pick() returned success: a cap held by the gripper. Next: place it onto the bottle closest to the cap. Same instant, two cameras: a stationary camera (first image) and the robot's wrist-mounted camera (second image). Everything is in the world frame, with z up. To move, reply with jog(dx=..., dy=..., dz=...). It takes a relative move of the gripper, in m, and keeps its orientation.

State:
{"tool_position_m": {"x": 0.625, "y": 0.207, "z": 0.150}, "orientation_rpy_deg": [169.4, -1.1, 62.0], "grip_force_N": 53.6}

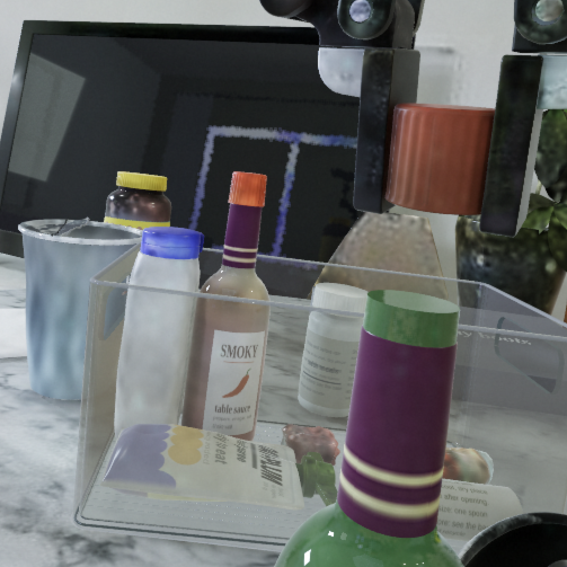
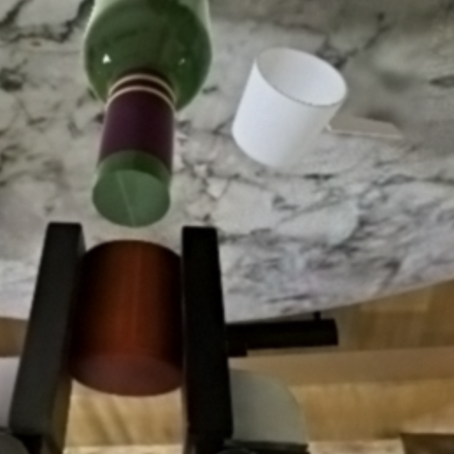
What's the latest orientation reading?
[169.4, -1.1, 62.0]
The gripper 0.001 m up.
jog(dx=0.000, dy=0.000, dz=0.001)
